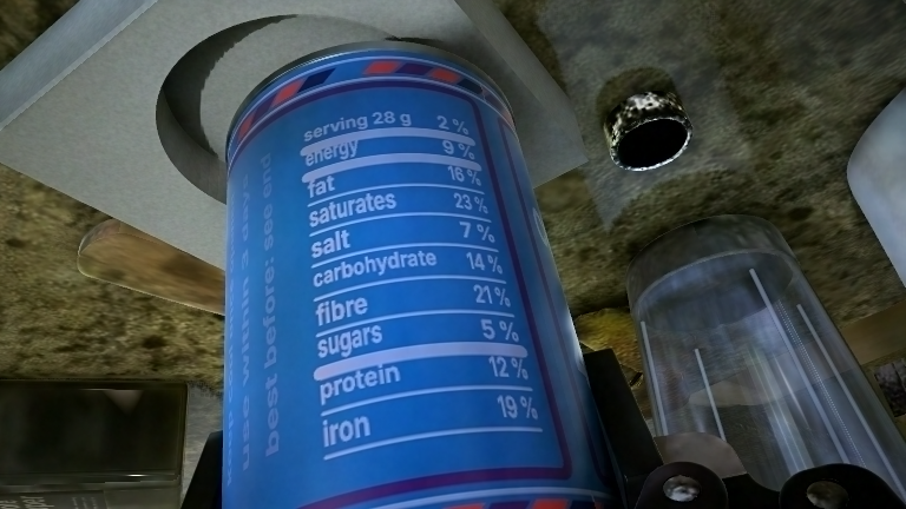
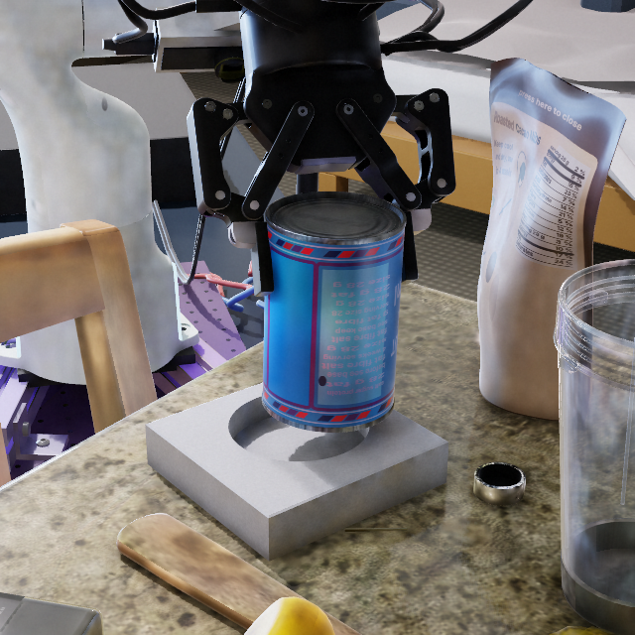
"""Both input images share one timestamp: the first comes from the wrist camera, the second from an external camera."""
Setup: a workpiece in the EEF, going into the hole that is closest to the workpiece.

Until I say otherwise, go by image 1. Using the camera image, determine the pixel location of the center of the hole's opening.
[312, 135]
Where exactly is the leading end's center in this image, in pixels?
[375, 156]
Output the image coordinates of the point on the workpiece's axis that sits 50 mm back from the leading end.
[398, 321]
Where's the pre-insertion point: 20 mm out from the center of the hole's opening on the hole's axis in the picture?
[314, 192]
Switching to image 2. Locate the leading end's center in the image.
[328, 400]
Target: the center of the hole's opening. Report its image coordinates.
[298, 424]
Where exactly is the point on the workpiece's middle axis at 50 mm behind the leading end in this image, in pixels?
[331, 319]
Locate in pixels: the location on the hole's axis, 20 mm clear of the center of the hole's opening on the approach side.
[298, 393]
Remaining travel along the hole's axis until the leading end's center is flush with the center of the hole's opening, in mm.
13 mm
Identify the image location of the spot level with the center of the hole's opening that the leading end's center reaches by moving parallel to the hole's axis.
[327, 420]
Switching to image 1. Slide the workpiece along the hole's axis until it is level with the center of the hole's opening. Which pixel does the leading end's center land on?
[371, 120]
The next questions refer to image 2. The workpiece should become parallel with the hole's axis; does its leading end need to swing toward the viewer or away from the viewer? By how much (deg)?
away, 1.2°
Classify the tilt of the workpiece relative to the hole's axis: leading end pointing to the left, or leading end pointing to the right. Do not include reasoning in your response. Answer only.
left
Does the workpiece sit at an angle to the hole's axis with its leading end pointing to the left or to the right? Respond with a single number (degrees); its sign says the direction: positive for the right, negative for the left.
-1.9
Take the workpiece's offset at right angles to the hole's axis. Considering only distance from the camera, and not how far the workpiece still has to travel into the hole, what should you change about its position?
Move it closer to the camera
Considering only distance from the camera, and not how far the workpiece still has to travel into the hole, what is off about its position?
It is too far from the camera
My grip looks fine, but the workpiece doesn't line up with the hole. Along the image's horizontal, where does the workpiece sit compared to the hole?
To the right of it.
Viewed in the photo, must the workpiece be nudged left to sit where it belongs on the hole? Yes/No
Yes
